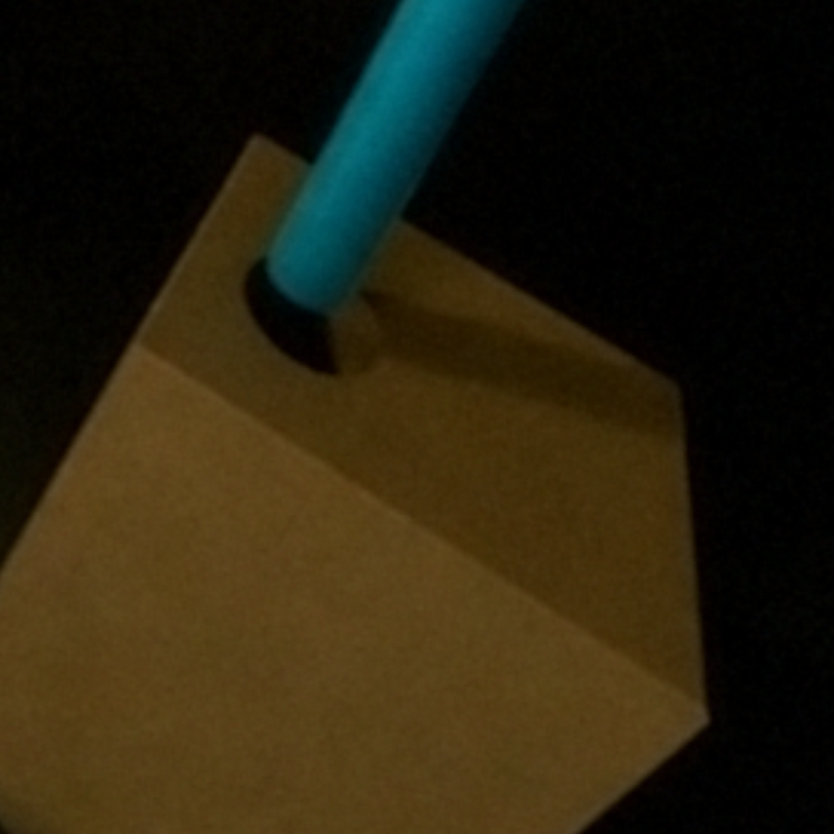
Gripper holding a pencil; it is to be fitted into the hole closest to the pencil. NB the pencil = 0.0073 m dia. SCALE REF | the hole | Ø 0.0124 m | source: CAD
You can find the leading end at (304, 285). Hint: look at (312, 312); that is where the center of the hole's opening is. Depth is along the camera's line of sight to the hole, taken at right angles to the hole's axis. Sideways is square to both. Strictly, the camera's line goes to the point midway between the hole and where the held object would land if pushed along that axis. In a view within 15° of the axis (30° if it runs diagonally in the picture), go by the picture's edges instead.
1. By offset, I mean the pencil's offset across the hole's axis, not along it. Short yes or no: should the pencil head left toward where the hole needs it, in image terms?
No
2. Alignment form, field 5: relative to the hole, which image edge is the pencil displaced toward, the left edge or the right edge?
Left edge
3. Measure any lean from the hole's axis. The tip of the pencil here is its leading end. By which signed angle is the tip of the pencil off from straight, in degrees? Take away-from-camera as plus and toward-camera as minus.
-3°
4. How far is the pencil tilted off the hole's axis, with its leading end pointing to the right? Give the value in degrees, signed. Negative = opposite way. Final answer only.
+3
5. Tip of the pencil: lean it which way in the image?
Left
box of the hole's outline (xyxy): [242, 254, 381, 377]
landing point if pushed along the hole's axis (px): (297, 296)
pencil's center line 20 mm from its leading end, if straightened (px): (425, 100)
